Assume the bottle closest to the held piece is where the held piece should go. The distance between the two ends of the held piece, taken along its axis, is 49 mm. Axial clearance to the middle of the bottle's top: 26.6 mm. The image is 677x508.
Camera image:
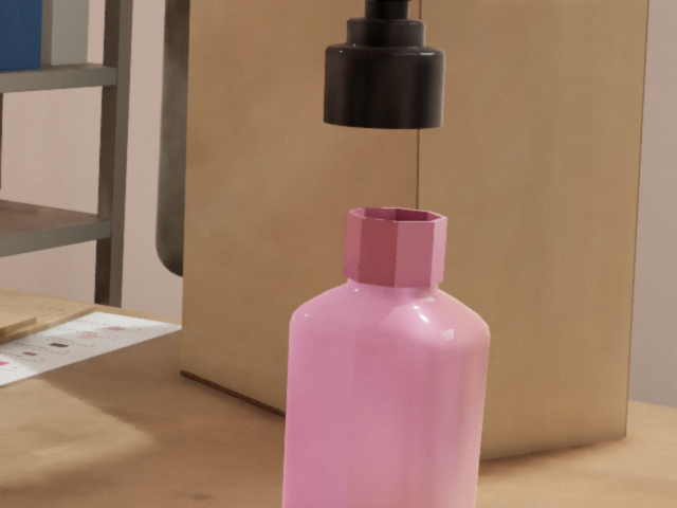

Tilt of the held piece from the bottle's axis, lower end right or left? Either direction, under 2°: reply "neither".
neither

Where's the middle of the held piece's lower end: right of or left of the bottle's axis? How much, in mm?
Left, 5.9 mm

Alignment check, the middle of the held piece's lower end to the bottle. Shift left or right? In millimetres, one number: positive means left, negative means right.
-5.9
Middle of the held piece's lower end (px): (382, 122)
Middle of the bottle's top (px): (397, 214)
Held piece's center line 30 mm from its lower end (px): (386, 20)
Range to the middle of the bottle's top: 56.4 cm
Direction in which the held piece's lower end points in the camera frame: [-0.03, 0.99, 0.17]
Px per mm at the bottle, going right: 3.4
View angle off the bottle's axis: 82°
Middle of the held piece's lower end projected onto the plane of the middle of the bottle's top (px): (377, 211)
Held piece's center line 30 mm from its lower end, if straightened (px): (389, 20)
